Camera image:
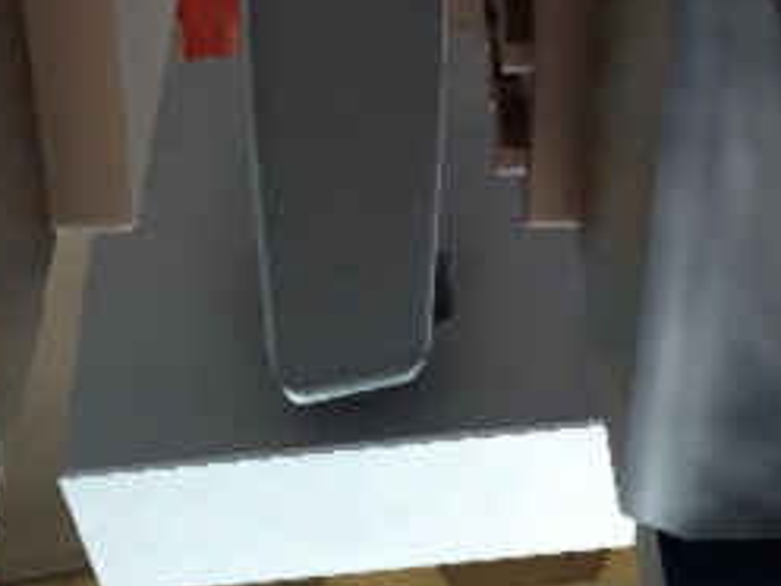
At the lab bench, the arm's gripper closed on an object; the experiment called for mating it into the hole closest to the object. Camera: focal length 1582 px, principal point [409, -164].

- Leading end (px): [348, 365]
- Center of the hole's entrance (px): [370, 291]
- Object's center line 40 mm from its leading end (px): [344, 76]
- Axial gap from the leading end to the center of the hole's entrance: 3 mm
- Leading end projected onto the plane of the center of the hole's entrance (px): [351, 381]
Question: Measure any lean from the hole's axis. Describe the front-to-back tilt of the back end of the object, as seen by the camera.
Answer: Leaning toward the camera
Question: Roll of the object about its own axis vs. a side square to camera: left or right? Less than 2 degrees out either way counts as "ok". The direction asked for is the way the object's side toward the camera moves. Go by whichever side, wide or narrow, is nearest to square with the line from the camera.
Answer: Right
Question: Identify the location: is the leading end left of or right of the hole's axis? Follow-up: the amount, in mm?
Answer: Left, 3 mm
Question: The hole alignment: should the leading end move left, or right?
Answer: Right
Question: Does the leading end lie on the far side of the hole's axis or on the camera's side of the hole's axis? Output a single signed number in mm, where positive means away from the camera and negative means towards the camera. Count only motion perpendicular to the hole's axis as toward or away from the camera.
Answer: -10
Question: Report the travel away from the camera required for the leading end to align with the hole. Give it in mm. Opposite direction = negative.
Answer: 10
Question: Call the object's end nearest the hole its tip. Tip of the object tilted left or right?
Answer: Left
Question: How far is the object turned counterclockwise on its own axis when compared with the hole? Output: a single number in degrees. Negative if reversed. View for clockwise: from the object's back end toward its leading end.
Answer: 10
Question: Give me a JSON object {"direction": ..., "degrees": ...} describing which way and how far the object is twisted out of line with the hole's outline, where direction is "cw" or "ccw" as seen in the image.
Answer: {"direction": "ccw", "degrees": 10}
